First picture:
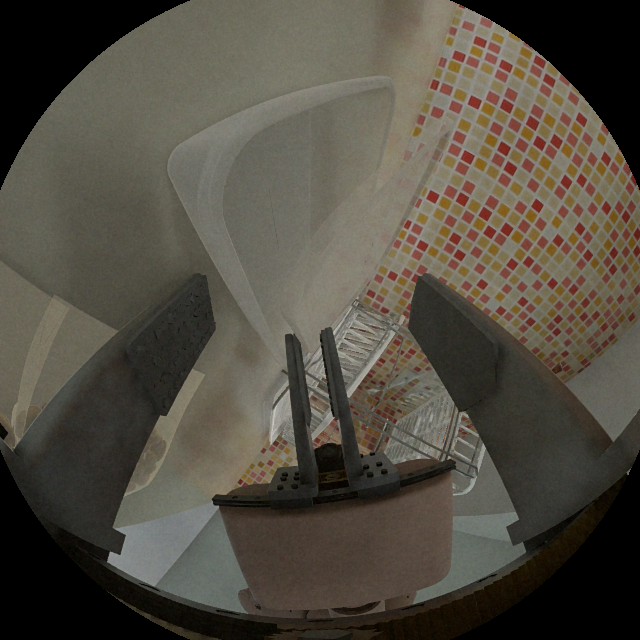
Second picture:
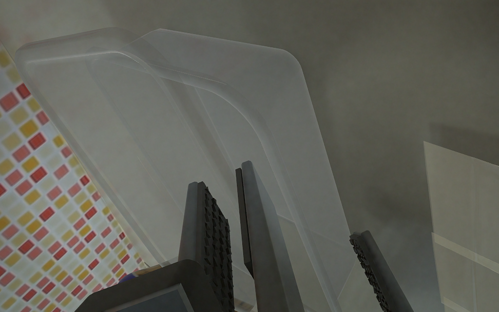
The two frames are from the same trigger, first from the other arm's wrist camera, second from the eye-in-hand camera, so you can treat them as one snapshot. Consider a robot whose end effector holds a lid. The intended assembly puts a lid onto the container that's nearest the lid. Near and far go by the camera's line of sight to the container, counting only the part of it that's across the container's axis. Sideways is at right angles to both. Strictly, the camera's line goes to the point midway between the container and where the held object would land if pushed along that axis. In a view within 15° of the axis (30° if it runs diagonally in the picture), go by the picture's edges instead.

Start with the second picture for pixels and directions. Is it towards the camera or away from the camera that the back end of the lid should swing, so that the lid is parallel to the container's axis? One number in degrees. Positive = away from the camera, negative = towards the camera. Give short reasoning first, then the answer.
If it were straight, the lid would be seen about 76° from end-on
It's seen about 69° from end-on
Its back end leans 76 - 69 = 7° towards the camera, so its leading end points away from the camera
So: 7

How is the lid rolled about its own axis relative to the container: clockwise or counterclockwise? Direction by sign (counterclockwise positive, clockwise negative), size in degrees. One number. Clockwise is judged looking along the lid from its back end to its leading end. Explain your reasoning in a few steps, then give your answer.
Across its leading end, its midline runs from (62,36) to (238,304)
Matched to the container, that would run from (80,35) to (221,295)
So it's rolled about 9° counterclockwise
So: 9

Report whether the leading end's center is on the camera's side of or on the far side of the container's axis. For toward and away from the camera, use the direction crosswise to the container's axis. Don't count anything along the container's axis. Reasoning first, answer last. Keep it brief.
The second picture: leading end at (167,196), container at (218,201)
The first picture: leading end at (362,262), container at (330,248)
Let g be the gap along the axis, d the offset away from the second picture's camera, and s the offset to the right in the second picture
s ≈ -20.0 mm
In the second picture it looks 14.7 mm out along the axis: 0.95 g + 0.3 d + 0.01 s = 14.7
In the first picture it looks -1.4 mm across the axis (down is positive): -0.99 d + 0.13 s = -1.4
Solving: g = 16.1 mm, d = -1.2 mm
So: Camera's side
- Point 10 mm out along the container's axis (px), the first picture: (346,257)
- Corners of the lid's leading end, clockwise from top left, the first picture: (263,286), (455,106), (380,259), (307,352)
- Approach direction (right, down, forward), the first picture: [-0.85, -0.50, 0.17]
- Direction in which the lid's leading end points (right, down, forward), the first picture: [-0.79, -0.60, 0.13]
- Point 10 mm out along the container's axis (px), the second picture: (205,216)
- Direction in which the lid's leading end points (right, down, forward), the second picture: [0.58, -0.63, 0.52]
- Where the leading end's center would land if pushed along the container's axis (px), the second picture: (189,173)
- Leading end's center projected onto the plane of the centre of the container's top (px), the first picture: (339,250)

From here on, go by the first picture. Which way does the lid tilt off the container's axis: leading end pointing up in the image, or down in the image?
Up

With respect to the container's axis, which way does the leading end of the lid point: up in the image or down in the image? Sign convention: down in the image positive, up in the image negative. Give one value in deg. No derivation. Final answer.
-7
